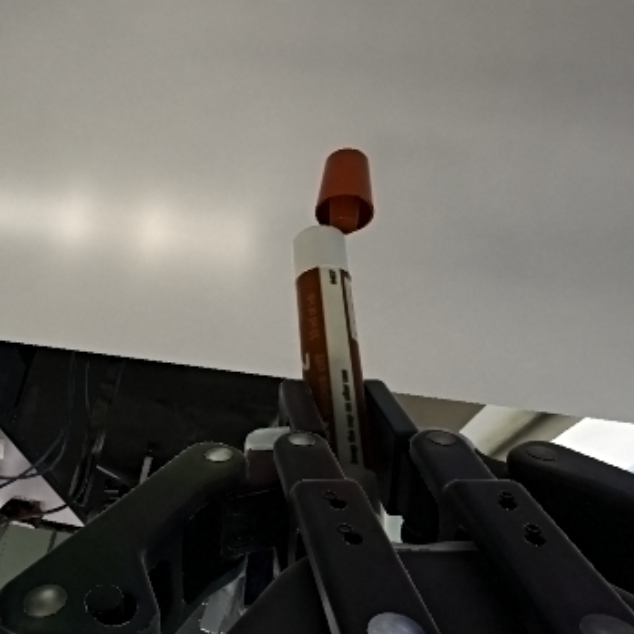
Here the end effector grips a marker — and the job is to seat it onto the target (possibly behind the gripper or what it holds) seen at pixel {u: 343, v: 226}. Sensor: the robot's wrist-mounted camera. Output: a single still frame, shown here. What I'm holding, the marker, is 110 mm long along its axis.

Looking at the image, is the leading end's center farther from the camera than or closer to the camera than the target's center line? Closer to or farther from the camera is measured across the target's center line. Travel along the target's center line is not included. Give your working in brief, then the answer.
Leading end at (318, 242), target at (343, 226)
Gap along the axis ≈ 2.8 mm
Pushed straight on, it lands at (318, 235)
Its miss has a component of 9.7 px farther from the camera
Scale that way ≈ 2.09 px/mm
Offset = 9.7 / 2.09 = 4.6 mm
Answer: farther
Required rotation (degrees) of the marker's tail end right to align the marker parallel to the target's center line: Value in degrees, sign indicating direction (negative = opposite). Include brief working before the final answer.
Leading end at (318, 242)
50 mm back along its center line: (332, 376)
If it were straight, that would be at (307, 374)
The difference has a component of 24.5 px right
At about 3.53 px/mm, that's 24.5 / 3.53 = 6.9 mm
Its tail end leans asin(6.9 / 50) = 8° that way, so its leading end points left
Answer: -8
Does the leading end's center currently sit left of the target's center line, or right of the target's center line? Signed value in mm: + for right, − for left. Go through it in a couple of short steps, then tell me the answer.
Leading end at (318, 242), target at (343, 226)
Gap along the axis ≈ 2.8 mm
Pushed straight on, it lands at (318, 235)
Its miss has a component of 23.9 px left
Scale that way ≈ 3.11 px/mm
Offset = 23.9 / 3.11 = 7.7 mm
Answer: -7.7
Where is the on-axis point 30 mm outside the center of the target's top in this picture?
(339, 302)
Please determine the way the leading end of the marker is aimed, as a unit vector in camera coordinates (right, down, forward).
[0.02, -0.87, 0.50]
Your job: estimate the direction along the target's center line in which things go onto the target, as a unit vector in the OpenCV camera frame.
[0.16, -0.86, 0.48]
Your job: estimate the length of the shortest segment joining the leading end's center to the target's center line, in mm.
9.0 mm
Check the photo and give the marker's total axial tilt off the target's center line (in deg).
8°
